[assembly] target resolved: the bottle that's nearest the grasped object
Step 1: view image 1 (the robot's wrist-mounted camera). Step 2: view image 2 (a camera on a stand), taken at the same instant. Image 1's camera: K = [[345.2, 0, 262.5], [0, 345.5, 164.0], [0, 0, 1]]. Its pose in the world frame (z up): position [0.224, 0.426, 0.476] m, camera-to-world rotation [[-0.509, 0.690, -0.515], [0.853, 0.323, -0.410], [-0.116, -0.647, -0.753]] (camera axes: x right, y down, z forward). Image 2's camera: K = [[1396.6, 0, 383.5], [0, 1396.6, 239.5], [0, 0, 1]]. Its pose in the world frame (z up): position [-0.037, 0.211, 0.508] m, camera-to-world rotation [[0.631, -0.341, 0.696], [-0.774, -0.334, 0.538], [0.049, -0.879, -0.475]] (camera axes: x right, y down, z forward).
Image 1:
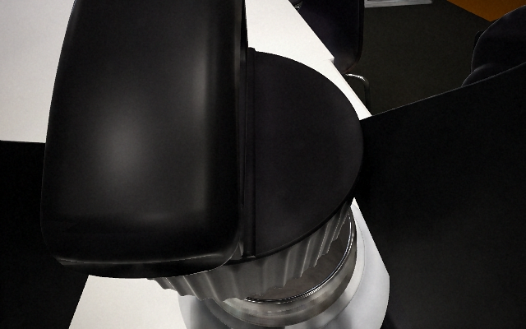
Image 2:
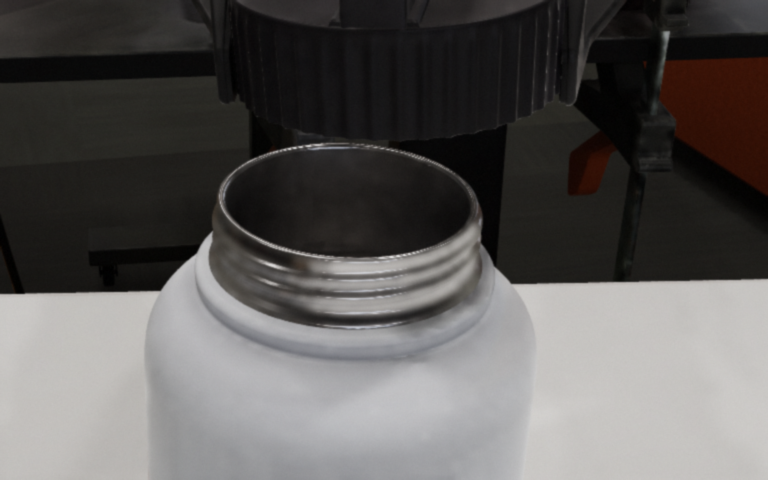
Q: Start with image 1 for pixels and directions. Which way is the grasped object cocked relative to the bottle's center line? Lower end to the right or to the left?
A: left

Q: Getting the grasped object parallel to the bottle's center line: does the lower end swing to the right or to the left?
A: right

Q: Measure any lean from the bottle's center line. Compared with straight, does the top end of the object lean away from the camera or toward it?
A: toward

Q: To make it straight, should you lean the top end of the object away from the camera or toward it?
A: away
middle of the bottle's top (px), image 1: (271, 222)
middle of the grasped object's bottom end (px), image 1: (230, 182)
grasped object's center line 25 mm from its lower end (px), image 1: (219, 121)
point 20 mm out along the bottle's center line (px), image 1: (265, 188)
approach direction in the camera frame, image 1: [0.12, 0.65, 0.75]
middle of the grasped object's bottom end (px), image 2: (399, 82)
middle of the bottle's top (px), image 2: (348, 195)
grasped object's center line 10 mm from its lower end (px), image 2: (398, 36)
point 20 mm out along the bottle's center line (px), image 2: (352, 111)
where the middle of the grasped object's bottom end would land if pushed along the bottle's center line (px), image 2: (392, 196)
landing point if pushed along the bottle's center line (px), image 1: (244, 228)

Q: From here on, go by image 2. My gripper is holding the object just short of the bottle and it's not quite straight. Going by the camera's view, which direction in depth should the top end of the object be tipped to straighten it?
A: Toward the camera
